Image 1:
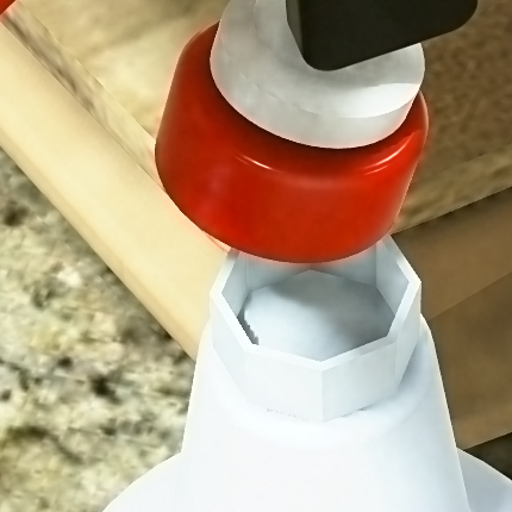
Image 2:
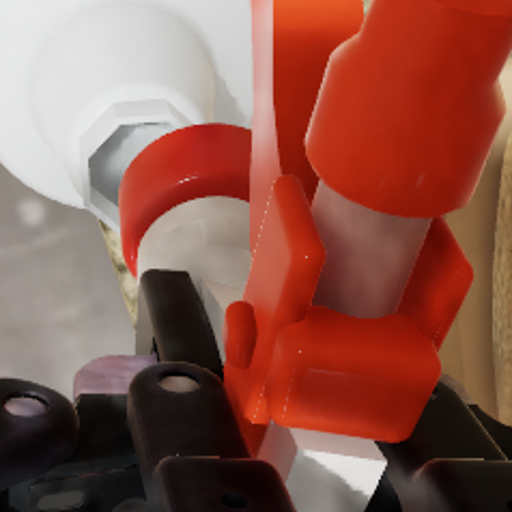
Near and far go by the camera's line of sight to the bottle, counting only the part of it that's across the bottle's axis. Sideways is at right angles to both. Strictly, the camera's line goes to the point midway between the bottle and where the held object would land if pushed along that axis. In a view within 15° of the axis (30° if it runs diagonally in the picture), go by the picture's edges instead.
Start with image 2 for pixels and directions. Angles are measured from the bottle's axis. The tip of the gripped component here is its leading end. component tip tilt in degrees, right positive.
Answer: 6
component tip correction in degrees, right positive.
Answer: -6
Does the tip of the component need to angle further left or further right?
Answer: Further left
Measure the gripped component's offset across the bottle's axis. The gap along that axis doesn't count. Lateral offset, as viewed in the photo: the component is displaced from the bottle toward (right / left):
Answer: Right
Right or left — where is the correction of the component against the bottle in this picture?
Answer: Left
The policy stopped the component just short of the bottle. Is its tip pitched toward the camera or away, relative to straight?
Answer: Its tip is pitched toward the camera.
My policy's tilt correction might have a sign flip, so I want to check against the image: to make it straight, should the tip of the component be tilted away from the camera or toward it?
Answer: The tip should be tilted away from the camera.
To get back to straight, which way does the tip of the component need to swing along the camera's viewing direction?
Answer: Away from the camera
